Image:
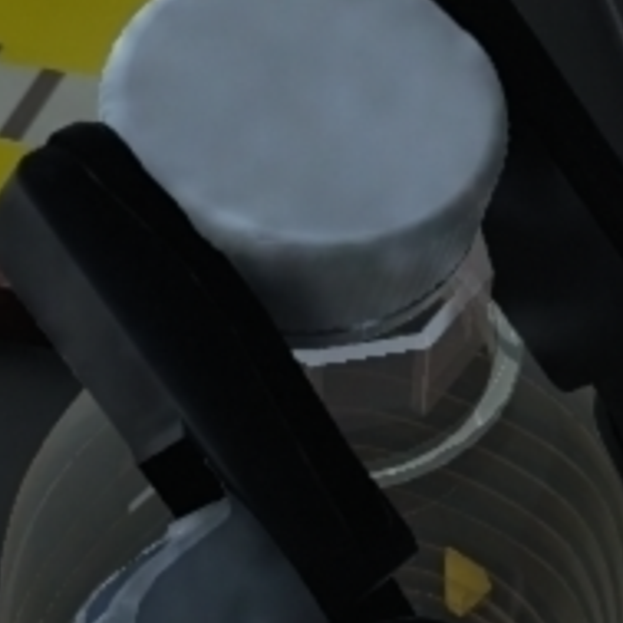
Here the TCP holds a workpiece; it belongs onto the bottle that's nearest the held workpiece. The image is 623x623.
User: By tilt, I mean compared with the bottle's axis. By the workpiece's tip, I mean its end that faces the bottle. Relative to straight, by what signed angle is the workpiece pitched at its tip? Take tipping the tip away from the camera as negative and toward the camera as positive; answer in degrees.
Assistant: -8°

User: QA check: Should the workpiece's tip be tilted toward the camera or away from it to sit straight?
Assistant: The tip should be tilted 8° toward the camera.

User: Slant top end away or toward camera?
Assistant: away

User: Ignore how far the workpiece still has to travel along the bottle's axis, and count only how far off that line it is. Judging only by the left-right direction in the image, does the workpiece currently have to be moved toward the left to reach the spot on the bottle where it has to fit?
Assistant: No

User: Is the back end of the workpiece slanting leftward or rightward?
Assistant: It slants rightward.

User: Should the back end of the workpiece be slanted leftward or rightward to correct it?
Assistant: It should be slanted leftward.

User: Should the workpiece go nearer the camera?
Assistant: Yes

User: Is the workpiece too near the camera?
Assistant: No

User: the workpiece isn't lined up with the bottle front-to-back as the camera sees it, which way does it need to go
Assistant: forward, toward the camera
